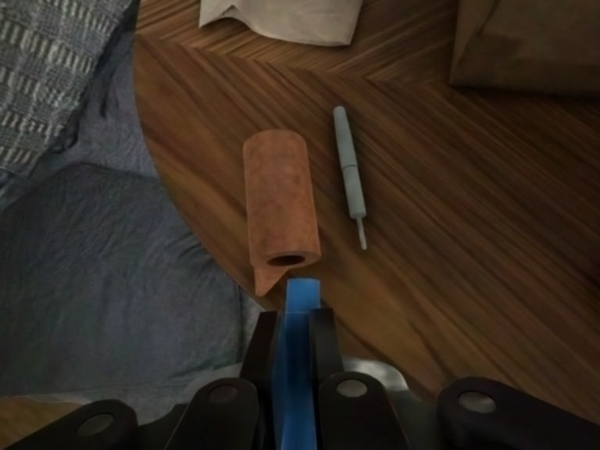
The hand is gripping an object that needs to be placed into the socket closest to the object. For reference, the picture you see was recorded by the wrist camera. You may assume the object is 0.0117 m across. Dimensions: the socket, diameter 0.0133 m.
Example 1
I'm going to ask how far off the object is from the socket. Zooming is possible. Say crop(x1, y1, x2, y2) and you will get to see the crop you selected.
crop(190, 200, 420, 430)
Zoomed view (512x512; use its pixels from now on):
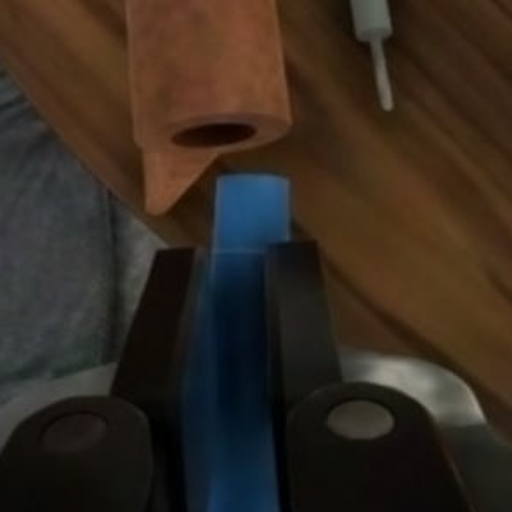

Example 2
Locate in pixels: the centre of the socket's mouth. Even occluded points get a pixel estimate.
(213, 136)

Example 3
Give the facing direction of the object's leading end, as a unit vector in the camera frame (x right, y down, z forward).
[0.03, -0.96, 0.28]

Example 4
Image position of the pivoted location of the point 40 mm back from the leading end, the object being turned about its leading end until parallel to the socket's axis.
(288, 489)

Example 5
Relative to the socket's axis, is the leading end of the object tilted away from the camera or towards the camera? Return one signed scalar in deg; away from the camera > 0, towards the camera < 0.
-4

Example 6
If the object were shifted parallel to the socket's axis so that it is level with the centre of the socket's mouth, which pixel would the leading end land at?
(246, 127)

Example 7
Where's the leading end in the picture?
(252, 178)

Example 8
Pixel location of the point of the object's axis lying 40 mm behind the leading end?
(244, 486)

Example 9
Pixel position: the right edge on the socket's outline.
(257, 131)

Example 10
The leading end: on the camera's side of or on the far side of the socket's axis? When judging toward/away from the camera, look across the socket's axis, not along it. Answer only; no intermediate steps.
camera's side

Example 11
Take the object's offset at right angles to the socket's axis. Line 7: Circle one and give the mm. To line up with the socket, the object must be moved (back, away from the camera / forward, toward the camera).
Back, away from the camera, 3.0 mm

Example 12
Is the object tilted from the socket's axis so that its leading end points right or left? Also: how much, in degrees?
right, 8°

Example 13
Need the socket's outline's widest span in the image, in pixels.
88 px

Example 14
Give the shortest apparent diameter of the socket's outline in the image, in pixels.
23 px

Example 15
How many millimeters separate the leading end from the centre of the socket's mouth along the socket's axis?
7.8 mm

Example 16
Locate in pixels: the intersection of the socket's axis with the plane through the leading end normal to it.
(218, 186)

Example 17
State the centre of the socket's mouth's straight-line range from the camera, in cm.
12.0 cm
